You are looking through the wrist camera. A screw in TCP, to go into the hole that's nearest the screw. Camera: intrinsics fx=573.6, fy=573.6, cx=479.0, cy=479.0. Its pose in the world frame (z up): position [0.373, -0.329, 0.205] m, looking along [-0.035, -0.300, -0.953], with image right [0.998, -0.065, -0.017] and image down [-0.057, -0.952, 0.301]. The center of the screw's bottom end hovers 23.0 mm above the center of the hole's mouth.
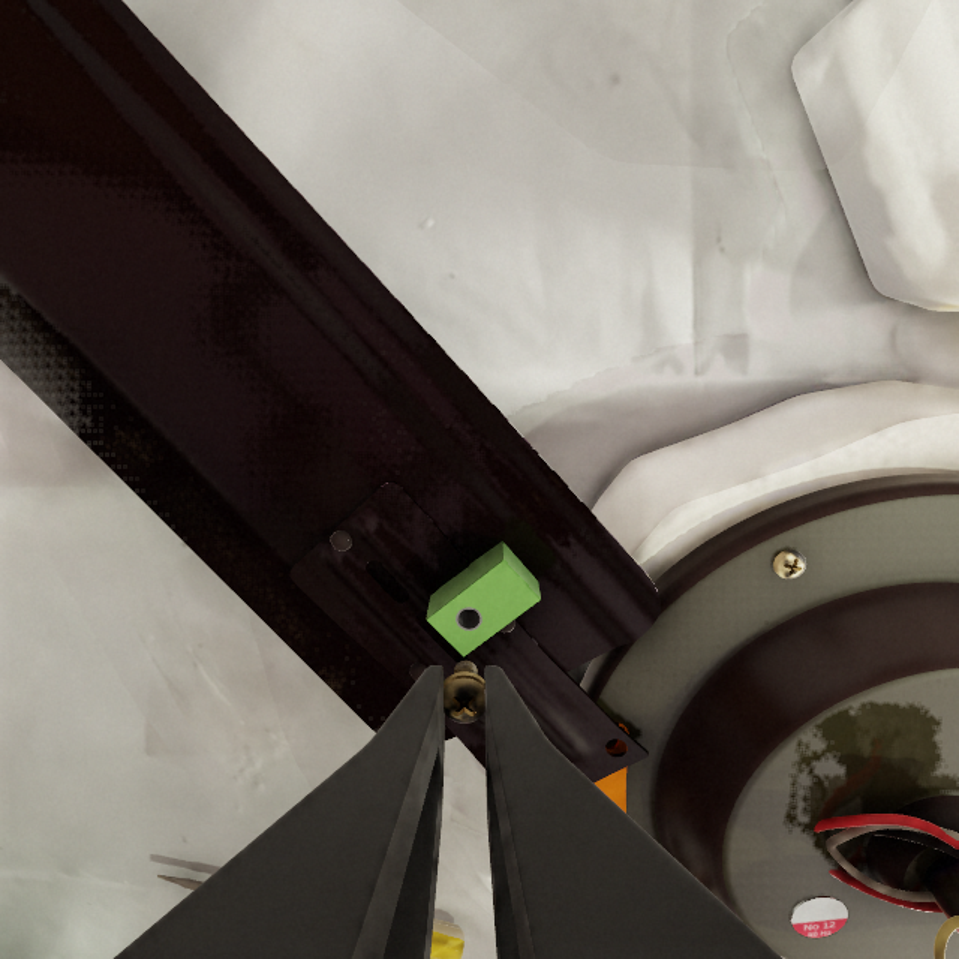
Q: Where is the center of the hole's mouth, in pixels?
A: [468, 619]
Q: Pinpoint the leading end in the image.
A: [465, 669]
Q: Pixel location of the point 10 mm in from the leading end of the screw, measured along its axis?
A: [464, 697]
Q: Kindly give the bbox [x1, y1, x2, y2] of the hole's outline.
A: [457, 609, 480, 628]
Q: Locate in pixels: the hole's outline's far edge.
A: [468, 629]
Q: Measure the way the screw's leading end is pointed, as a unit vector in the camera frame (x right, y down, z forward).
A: [0.00, -0.23, 0.97]
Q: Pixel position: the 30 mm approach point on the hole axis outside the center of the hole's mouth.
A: [463, 697]
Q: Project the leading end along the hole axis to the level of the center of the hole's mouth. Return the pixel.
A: [469, 613]
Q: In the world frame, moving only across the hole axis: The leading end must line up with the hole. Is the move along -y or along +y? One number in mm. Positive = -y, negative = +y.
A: 1.7
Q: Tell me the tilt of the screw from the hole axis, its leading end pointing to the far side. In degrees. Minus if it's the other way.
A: 4.5
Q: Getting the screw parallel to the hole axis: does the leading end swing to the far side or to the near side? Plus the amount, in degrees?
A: near side, 4.5°
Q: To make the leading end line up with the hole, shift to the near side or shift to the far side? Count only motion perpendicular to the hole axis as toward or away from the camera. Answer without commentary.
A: far side
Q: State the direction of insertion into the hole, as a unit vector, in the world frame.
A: [0.00, 0.00, -1.00]
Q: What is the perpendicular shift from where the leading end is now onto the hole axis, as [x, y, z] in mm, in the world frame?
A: [-0.2, -1.7, 0.0]
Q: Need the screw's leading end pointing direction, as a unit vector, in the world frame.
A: [-0.02, -0.08, -1.00]
